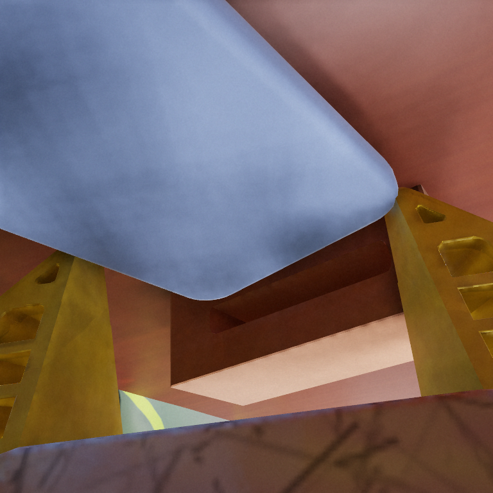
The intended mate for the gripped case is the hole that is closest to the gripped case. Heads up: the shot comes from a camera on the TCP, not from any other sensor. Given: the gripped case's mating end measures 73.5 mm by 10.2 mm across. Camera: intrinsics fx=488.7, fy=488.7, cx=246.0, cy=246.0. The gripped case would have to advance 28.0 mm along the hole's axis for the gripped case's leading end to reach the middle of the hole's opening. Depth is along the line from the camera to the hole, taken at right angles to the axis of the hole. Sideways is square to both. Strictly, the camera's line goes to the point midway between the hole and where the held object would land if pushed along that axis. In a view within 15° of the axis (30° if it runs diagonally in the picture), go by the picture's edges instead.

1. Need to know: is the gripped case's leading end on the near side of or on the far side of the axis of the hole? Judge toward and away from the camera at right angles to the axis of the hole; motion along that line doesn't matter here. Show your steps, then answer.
Leading end at [296, 249], hole at [290, 291]
Gap along the axis ≈ 28.0 mm
Pushed straight in, it lands at [338, 280]
Its miss has a component of 34.2 px to the near side
Scale that way ≈ 2.38 px/mm
Offset = 34.2 / 2.38 = 14.4 mm
=> Near side

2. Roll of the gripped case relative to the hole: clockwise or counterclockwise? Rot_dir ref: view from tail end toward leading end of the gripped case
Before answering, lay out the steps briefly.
Across its leading end, its midline runs from [221, 288] to [389, 200]
Matched to the hole, that would run from [220, 285] to [390, 202]
So it's rolled about 2° counterclockwise
=> Counterclockwise

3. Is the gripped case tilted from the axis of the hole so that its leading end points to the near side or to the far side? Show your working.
If it were straight, the gripped case would be seen about 39° from end-on
It's seen about 42° from end-on
Its tail end leans 42 - 39 = 3° to the far side, so its leading end points to the near side
=> Near side

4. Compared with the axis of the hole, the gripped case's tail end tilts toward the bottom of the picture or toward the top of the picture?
Down
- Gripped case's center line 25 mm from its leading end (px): [240, 216]
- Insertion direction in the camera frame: [0.59, 0.38, 0.71]
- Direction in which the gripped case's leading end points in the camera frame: [0.65, 0.34, 0.68]
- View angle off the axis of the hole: 37°
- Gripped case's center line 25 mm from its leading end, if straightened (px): [247, 212]
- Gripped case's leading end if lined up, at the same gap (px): [244, 263]
